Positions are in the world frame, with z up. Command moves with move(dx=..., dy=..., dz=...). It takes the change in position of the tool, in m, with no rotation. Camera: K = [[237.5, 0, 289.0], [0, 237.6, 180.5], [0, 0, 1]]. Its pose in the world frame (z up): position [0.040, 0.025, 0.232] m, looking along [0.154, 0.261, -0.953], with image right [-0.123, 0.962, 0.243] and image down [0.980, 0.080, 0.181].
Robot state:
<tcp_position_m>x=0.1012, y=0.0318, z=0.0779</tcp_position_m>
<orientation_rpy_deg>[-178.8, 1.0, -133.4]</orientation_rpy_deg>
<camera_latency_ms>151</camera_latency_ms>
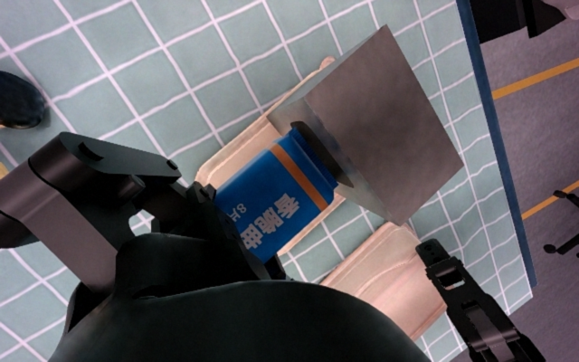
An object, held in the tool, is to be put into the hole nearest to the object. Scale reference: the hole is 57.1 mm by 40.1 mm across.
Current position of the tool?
x=0.1012, y=0.0318, z=0.0779
